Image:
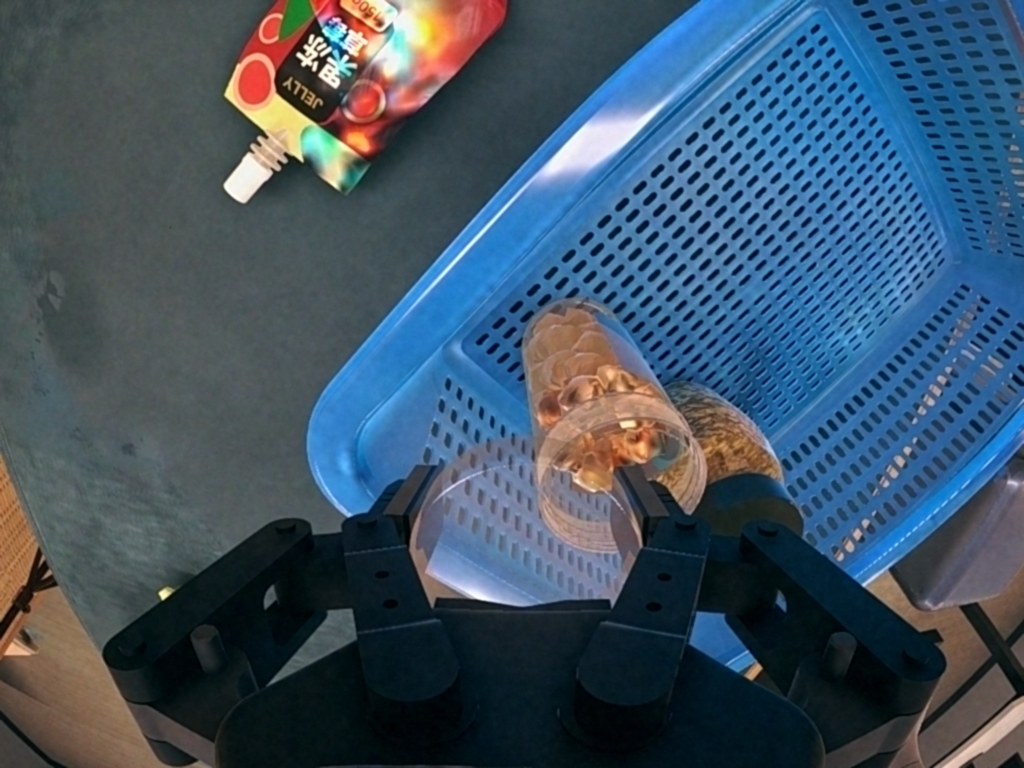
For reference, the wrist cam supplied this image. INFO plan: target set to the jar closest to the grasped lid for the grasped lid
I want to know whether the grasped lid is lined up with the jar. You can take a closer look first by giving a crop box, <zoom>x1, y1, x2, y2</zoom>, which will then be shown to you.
<zoom>190, 208, 750, 768</zoom>
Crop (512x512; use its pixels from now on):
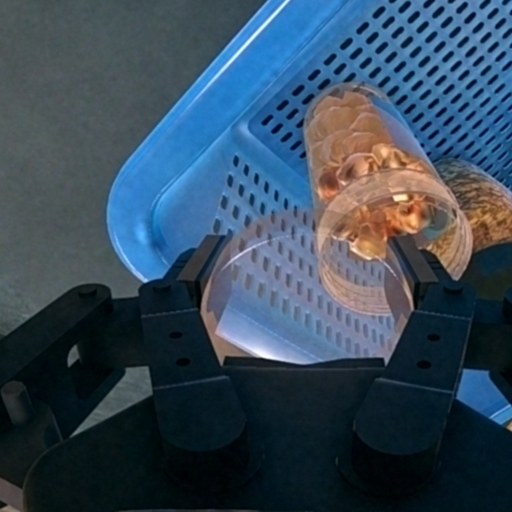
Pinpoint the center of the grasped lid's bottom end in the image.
[307, 300]
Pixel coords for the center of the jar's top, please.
[397, 260]
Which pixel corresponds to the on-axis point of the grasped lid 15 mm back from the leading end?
[307, 329]
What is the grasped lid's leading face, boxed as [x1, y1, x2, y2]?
[210, 207, 404, 376]
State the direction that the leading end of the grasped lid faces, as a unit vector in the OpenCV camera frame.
[0.03, -0.22, 0.97]
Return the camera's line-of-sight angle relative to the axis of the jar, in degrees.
42°
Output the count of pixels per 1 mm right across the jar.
2.9
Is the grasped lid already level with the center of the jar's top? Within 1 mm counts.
No
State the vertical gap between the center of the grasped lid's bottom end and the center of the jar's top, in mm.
27.1 mm
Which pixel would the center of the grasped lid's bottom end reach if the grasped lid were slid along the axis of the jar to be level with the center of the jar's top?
[302, 242]
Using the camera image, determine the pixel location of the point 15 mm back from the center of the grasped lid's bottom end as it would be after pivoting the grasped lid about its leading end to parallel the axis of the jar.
[310, 340]
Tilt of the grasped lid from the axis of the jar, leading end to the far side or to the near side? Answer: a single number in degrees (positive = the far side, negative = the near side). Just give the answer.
15
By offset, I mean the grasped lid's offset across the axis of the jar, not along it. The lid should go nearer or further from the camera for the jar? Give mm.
Further, 16.9 mm.
